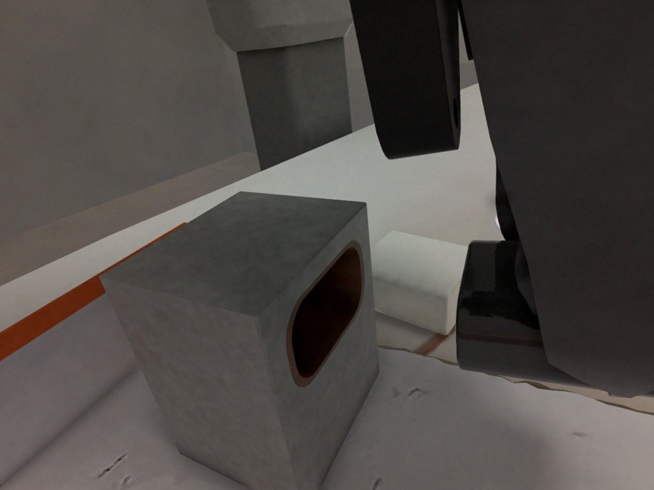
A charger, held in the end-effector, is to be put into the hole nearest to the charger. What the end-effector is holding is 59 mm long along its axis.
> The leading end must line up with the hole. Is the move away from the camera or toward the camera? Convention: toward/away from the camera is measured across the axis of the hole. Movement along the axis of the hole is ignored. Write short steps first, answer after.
Leading end at (464, 299), hole at (332, 308)
Gap along the axis ≈ 32.4 mm
Pushed straight in, it lands at (344, 277)
Its miss has a component of 6.2 px away from the camera
Scale that way ≈ 1.5 px/mm
Offset = 6.2 / 1.5 = 4.1 mm
Final answer: Toward

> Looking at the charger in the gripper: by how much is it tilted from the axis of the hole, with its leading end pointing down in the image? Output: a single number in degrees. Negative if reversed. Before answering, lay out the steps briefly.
Leading end at (464, 299)
10 mm back along its center line: (509, 302)
If it were straight, that would be at (508, 307)
The difference has a component of 4.5 px up in the image
At about 4.28 px/mm, that's 4.5 / 4.28 = 1.1 mm
Its back end leans asin(1.1 / 10) = 6° that way, so its leading end points down in the image
Final answer: 6

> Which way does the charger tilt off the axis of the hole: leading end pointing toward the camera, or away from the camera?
Toward
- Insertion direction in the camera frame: [-0.88, -0.13, 0.45]
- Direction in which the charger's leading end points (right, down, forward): [-0.91, -0.03, 0.41]
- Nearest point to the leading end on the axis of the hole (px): (455, 335)
